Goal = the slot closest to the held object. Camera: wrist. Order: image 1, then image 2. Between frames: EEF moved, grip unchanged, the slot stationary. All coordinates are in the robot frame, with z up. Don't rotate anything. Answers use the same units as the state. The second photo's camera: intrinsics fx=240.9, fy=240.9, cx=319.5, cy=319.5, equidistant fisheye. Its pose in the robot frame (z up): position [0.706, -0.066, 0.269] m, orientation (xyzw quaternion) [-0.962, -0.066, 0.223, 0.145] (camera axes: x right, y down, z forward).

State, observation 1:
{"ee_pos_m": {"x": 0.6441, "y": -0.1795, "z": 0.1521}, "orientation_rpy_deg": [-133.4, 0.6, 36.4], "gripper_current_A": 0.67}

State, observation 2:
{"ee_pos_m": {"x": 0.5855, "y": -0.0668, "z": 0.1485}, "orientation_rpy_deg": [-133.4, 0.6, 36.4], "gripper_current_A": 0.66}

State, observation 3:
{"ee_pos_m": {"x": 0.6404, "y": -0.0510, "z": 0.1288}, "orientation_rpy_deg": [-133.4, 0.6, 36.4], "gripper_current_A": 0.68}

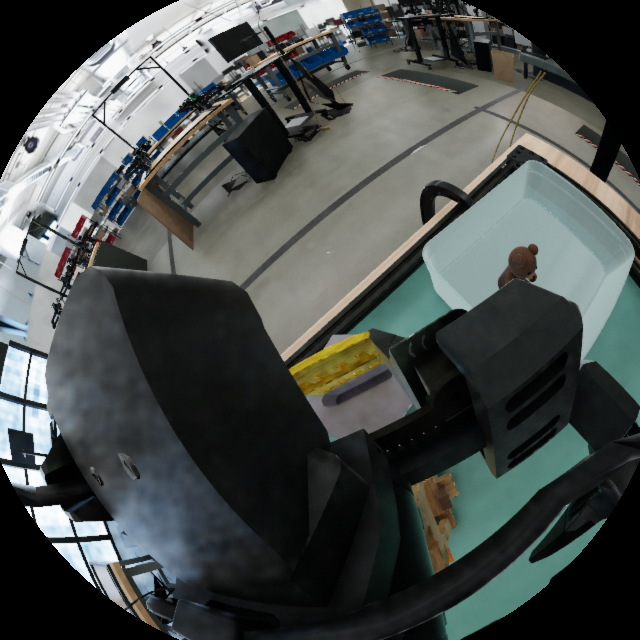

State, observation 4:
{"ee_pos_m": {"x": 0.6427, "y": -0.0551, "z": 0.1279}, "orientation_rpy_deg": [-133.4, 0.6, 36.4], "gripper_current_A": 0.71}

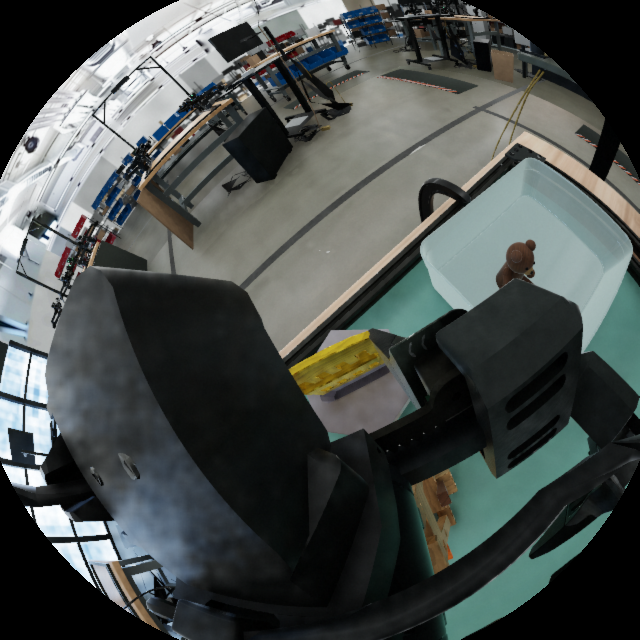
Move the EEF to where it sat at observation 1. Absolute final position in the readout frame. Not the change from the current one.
{"x": 0.6441, "y": -0.1795, "z": 0.1521}

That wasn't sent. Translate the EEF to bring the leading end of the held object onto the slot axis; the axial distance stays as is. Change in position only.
{"x": 0.0008, "y": -0.0045, "z": 0.0000}

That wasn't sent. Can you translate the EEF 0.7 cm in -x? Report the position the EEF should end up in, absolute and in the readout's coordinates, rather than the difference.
{"x": 0.6357, "y": -0.0551, "z": 0.1279}
